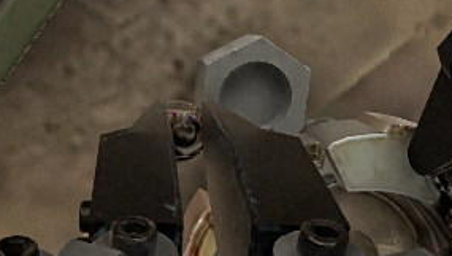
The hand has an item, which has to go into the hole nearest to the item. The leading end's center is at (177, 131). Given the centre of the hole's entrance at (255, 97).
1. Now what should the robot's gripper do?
Swing the item's back end 4° left and 7° down in the image, pivoting on its leading end. Move the item 22 mm right and 6 mm up in the image. Then slide it straight in.
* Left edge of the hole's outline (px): (219, 97)
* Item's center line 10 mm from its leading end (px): (184, 135)
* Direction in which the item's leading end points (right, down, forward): [-0.02, -0.12, 0.99]

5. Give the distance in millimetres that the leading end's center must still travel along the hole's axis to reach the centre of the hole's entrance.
Unclear when looking along the axis: roughly 12 to 29 mm. A look from the side would settle it.
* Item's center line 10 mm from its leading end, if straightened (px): (180, 140)
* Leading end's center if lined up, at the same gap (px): (272, 108)
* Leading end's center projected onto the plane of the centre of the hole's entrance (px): (171, 117)
